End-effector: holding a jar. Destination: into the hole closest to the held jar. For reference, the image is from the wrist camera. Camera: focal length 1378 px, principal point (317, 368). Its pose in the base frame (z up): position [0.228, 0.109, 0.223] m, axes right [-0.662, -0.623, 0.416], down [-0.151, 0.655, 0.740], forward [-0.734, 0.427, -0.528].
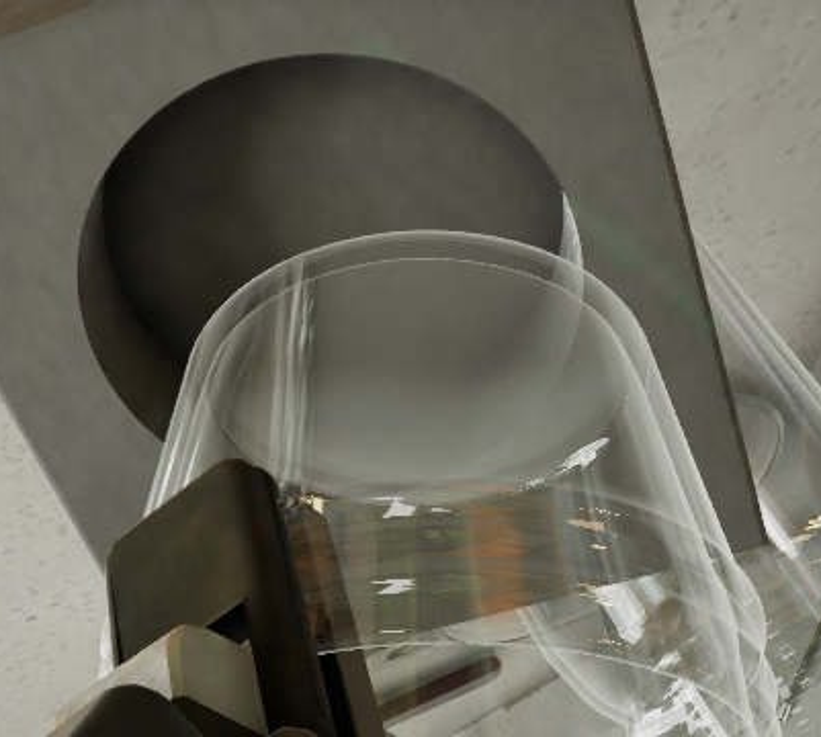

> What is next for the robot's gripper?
Swing the jar's back end 20 deg closer to the camera, pivoting on its leading end. Shift the jar 13 mm left and 5 mm closer to the camera. Then slide it straight in.
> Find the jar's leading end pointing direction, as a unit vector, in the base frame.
[-0.33, -0.26, -0.91]
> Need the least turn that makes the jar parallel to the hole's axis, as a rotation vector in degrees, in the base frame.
[13, 14, -9]
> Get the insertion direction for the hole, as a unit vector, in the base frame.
[-0.56, 0.00, -0.83]
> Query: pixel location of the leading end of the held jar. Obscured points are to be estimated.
(415, 375)
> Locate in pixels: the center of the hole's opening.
(329, 298)
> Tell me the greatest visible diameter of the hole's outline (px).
506
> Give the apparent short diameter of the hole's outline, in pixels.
443
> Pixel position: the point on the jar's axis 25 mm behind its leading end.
(422, 518)
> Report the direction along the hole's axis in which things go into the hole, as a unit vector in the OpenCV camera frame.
[0.03, -0.53, 0.85]
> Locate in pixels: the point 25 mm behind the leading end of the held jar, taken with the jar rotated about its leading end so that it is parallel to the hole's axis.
(420, 473)
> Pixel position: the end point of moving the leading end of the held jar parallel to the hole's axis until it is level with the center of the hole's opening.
(412, 325)
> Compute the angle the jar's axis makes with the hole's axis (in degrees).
20
